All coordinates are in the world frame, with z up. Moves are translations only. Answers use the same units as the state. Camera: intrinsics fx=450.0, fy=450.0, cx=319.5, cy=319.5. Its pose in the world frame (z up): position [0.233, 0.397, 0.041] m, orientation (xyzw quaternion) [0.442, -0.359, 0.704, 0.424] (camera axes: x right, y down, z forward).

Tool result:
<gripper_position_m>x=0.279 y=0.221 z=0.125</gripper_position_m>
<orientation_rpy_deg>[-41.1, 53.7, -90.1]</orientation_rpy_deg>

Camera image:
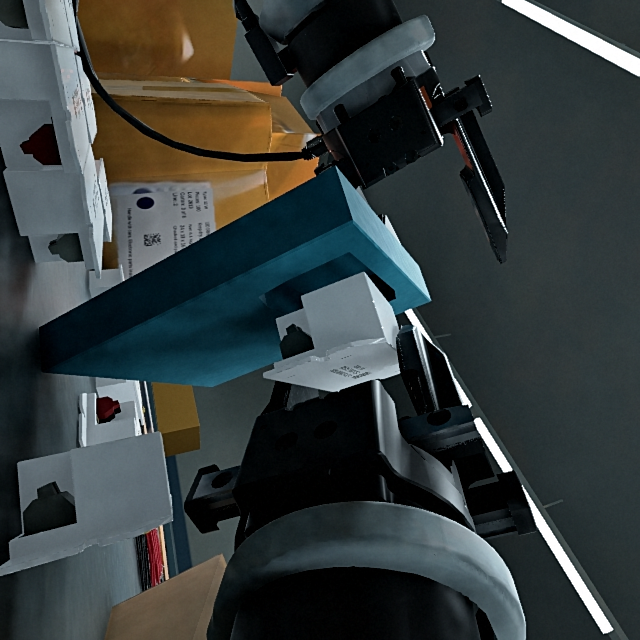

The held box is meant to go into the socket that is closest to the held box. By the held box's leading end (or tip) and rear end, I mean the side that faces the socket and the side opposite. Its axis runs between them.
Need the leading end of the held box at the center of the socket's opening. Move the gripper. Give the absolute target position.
x=0.283 y=0.227 z=0.123
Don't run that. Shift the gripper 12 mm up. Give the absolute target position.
x=0.279 y=0.221 z=0.137
